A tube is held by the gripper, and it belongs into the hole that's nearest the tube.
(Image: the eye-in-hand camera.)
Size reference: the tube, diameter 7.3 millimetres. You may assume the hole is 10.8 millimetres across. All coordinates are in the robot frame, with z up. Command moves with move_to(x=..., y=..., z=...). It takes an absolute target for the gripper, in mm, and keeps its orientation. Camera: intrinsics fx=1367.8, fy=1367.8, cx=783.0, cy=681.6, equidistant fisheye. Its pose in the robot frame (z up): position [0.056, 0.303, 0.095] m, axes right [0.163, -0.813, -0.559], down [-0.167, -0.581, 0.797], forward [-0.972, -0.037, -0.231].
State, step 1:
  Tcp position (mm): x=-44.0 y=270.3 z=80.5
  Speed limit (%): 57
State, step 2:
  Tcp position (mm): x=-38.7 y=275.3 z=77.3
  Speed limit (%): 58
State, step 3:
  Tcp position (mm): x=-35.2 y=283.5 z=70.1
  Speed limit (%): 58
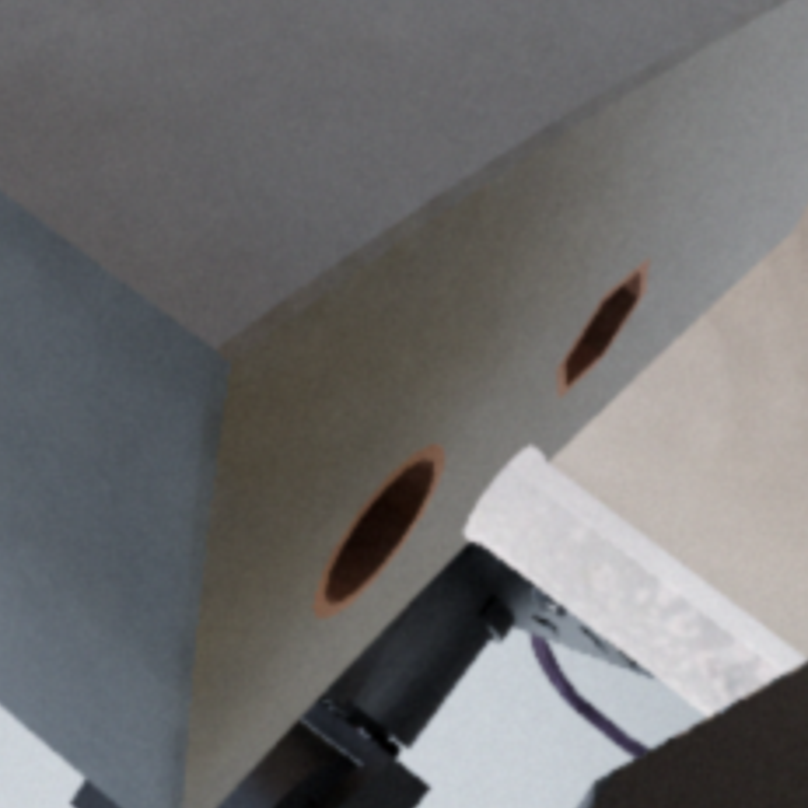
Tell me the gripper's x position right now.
-35.2 mm
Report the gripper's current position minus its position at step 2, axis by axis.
x=3.5 y=8.2 z=-7.2
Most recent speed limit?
58%
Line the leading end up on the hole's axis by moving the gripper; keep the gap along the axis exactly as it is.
move_to(x=-32.5, y=283.5, z=77.3)
